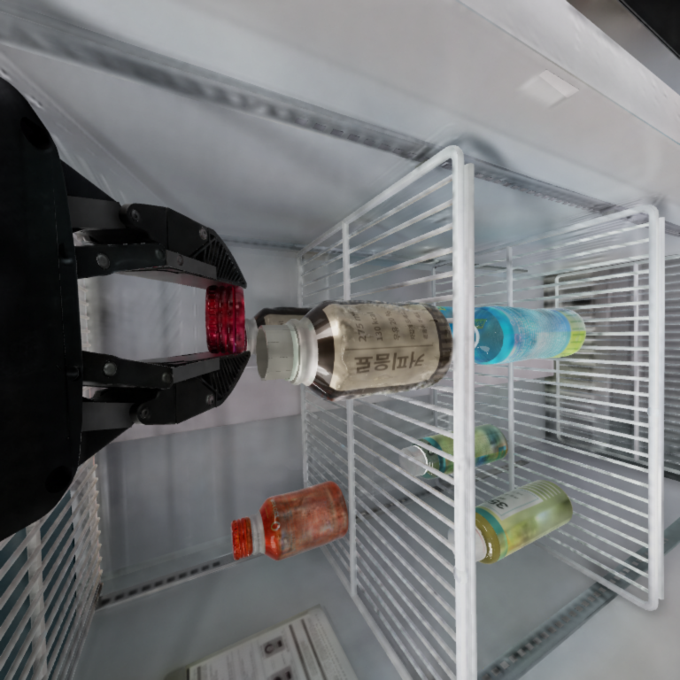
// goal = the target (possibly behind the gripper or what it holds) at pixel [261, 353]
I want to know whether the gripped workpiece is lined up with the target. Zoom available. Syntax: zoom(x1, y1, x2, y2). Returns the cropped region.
zoom(100, 220, 310, 430)
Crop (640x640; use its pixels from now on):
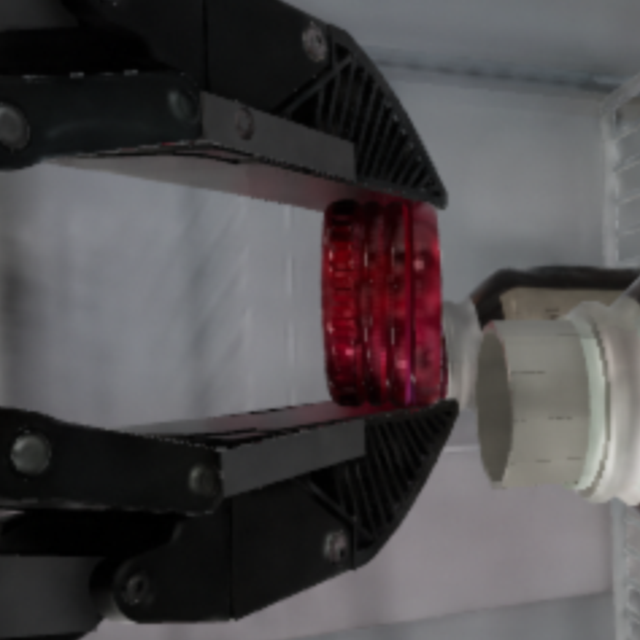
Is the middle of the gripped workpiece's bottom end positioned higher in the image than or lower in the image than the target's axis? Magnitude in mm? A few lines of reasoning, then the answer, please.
Leading end at (438, 304), target at (492, 406)
Gap along the axis ≈ 9.5 mm
Pushed straight on, it lands at (489, 304)
Its miss has a component of 101.6 px toward the top of the picture
Scale that way ≈ 5.15 px/mm
Offset = 101.6 / 5.15 = 19.7 mm
=> 19.7 mm higher
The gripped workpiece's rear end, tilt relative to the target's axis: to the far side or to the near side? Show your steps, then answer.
If it were straight, the gripped workpiece would be seen about 80° from end-on
It's seen about 87° from end-on
Its rear end leans 87 - 80 = 7° to the far side, so its leading end points to the near side
=> Far side
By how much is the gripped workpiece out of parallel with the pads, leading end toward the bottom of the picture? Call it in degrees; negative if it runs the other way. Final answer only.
1
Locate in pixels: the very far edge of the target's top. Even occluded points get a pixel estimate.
(474, 402)
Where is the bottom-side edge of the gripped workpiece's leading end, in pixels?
(440, 405)
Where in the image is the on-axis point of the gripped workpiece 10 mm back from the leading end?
(381, 304)
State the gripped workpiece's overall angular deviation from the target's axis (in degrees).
6
